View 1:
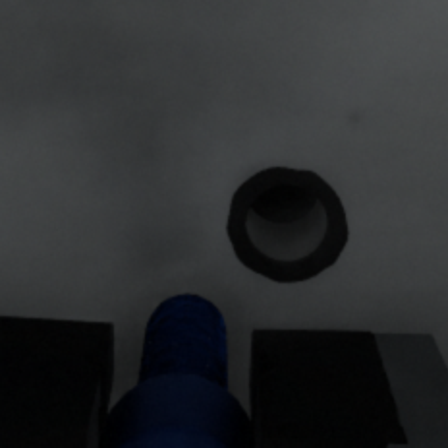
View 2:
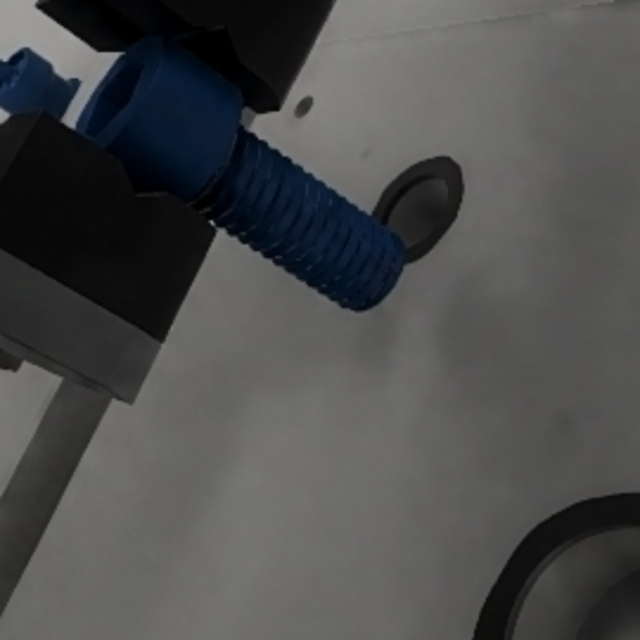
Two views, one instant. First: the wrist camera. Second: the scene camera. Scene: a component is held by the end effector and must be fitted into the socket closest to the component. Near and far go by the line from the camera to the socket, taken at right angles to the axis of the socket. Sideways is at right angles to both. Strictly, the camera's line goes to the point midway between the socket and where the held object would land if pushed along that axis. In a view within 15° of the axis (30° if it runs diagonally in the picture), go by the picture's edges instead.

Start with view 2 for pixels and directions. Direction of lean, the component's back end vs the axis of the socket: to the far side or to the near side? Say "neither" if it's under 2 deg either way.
Far side
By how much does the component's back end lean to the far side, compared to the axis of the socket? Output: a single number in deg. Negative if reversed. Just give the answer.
+5
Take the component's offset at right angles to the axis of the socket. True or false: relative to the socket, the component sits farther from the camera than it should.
False
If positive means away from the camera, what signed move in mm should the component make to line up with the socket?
+11.0 mm
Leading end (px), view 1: (186, 332)
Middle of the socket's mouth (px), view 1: (287, 225)
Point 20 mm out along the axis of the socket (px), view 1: (300, 328)
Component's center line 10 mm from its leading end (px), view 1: (182, 384)
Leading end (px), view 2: (373, 273)
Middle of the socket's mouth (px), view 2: (413, 211)
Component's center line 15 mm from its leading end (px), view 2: (245, 187)
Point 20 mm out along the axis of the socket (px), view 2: (273, 103)
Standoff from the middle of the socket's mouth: 7.6 mm
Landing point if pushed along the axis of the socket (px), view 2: (427, 311)
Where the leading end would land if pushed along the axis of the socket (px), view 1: (189, 293)
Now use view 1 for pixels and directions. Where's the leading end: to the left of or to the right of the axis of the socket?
Left
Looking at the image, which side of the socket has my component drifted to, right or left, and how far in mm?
Left, 10.7 mm
